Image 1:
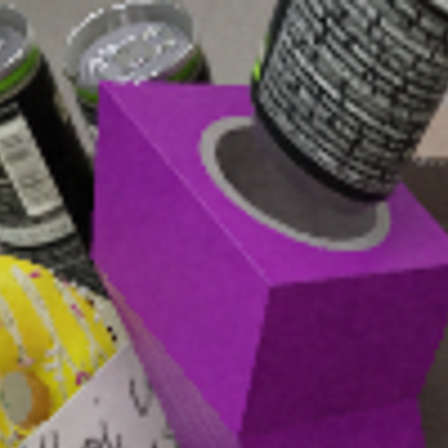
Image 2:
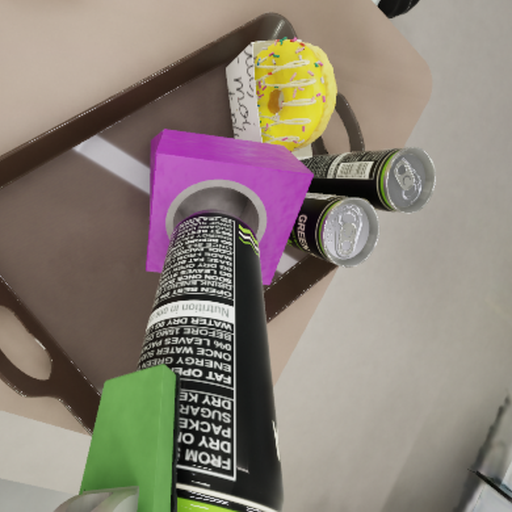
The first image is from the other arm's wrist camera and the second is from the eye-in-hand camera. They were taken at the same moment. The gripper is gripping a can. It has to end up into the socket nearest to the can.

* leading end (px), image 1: [312, 165]
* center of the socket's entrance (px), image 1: [298, 182]
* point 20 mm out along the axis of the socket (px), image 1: [313, 115]
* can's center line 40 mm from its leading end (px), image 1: [370, 31]
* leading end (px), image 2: [214, 234]
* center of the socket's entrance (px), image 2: [215, 225]
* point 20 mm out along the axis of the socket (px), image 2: [218, 244]
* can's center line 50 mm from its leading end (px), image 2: [208, 308]
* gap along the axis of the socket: 0.6 cm
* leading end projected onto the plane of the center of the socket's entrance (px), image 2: [213, 229]
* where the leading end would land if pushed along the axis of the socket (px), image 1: [308, 183]
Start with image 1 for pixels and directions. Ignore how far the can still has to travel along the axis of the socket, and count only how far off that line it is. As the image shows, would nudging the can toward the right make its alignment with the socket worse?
Yes
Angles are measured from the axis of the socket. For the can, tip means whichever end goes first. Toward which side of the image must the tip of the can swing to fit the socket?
Right
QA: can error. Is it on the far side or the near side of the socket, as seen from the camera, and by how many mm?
Far side, 2 mm
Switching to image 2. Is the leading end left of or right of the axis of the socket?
left
